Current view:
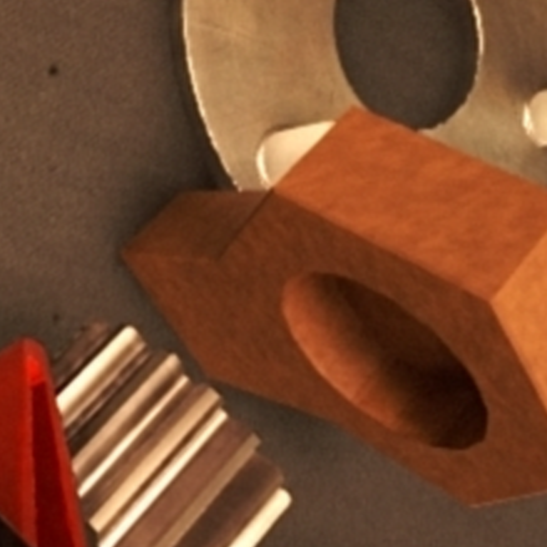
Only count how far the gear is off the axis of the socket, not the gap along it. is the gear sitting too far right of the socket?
no
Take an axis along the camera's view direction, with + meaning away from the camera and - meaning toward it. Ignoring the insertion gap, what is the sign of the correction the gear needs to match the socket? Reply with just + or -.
+
